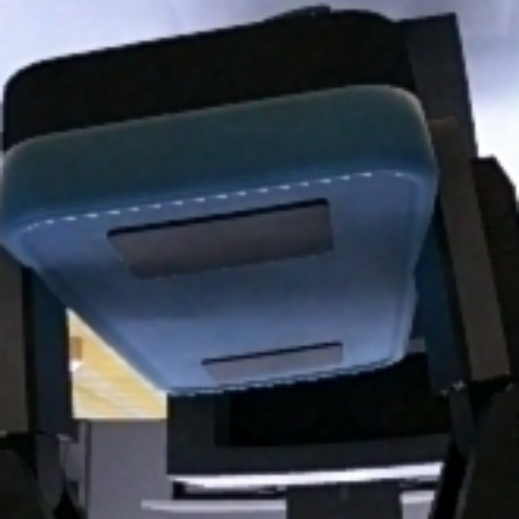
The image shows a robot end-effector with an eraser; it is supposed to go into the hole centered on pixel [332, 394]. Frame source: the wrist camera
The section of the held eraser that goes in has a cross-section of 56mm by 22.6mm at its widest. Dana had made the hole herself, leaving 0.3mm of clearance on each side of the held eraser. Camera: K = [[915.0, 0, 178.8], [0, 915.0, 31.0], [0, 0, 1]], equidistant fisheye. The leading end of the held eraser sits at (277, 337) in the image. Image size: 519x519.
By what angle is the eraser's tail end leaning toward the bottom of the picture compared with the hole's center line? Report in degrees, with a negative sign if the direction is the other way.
-2

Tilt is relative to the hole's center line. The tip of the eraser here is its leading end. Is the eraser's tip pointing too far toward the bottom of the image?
Yes

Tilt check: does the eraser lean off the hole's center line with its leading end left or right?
Left

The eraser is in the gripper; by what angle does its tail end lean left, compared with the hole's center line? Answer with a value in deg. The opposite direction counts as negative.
-5

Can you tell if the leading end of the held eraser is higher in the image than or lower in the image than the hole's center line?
Higher

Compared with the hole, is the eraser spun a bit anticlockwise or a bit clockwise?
anticlockwise

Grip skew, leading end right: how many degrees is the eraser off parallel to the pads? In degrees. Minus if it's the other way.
4
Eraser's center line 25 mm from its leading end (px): (267, 308)
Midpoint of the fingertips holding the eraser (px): (226, 189)
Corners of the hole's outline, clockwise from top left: (214, 354), (450, 335), (457, 432), (214, 448)
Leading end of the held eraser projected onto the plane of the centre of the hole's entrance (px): (283, 344)
